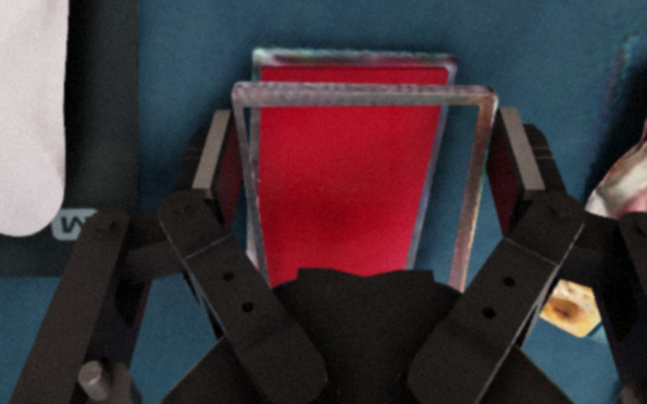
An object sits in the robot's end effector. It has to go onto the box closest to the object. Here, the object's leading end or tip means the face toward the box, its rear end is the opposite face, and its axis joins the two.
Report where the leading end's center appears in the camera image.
(361,230)
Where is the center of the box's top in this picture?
(342,195)
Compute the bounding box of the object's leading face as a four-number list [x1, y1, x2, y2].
[232, 79, 501, 334]
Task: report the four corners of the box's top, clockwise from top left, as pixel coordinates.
(262,68), (450,69), (401,288), (252,300)
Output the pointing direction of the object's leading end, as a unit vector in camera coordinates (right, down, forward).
[0.05, -0.58, 0.81]
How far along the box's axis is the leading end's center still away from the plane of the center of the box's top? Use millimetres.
27.6 mm
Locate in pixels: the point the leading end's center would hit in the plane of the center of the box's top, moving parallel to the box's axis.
(344,188)
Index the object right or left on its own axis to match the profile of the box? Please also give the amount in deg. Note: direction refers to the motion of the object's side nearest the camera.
Right, 8°
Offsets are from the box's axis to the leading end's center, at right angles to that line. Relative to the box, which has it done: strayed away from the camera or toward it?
toward
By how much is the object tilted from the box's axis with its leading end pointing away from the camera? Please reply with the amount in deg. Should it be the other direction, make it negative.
-2
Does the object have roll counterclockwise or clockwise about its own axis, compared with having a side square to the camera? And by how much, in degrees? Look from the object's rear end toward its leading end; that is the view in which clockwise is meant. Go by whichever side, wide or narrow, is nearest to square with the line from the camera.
Clockwise, 2°
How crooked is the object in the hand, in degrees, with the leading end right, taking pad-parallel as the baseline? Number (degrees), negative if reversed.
-1
